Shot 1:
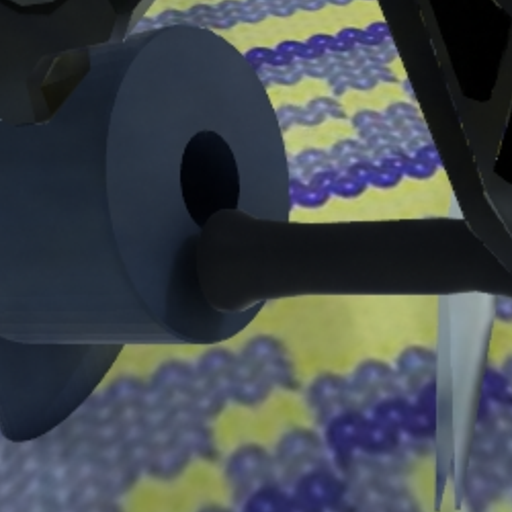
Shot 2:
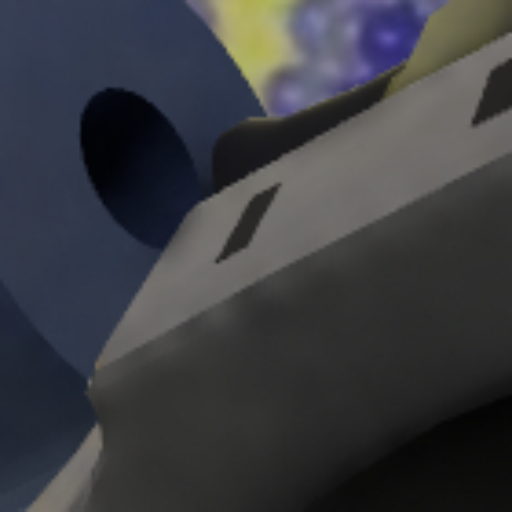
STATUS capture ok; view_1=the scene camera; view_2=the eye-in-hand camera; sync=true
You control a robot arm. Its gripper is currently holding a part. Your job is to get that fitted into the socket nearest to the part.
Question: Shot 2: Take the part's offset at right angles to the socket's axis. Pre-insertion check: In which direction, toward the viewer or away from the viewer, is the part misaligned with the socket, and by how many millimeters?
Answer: Away from the viewer, 9.9 mm
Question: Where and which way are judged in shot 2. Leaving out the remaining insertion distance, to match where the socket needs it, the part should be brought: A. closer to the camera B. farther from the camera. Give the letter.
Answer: A
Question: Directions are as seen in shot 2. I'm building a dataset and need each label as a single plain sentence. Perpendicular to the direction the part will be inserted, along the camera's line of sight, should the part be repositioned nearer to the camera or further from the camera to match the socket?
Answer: It should be repositioned nearer to the camera.
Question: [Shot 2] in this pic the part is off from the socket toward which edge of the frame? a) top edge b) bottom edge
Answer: b
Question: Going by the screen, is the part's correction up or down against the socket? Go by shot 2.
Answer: The correction is up on the screen.
